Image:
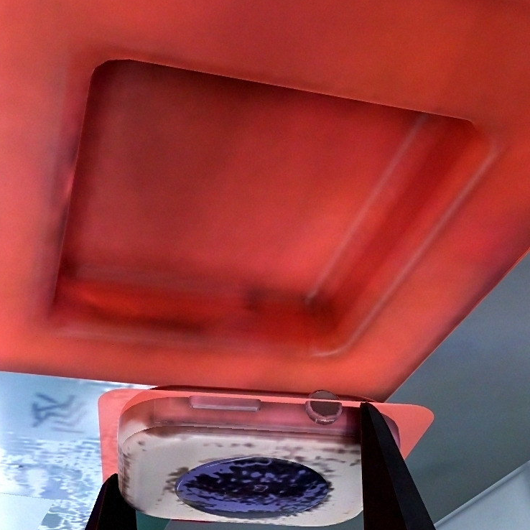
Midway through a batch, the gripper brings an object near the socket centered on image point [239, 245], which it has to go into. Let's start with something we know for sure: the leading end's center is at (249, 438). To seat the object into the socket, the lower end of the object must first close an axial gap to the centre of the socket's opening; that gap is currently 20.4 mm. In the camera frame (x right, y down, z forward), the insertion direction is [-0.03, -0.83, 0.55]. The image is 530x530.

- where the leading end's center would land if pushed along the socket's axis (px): (239, 343)
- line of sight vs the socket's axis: 49 degrees
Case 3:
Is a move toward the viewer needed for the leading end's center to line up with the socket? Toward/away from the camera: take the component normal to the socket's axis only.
yes
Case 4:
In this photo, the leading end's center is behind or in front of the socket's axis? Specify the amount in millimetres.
28.1 mm behind
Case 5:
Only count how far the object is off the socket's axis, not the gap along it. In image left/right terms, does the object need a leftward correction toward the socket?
No
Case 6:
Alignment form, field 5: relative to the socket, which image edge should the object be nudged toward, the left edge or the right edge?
Right edge
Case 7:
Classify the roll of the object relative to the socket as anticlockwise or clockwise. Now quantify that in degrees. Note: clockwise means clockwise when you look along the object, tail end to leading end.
11 degrees anticlockwise
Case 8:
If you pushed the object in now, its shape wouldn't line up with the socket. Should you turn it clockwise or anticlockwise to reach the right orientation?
Turn it clockwise.
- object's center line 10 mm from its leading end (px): (250, 491)
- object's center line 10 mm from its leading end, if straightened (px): (254, 491)
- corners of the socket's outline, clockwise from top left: (84, 50), (510, 128), (333, 361), (40, 330)
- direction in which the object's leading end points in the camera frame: [0.04, -0.84, 0.55]
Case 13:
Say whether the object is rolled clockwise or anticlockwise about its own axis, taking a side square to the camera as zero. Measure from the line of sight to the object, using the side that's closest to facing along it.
clockwise
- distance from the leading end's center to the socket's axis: 28.2 mm
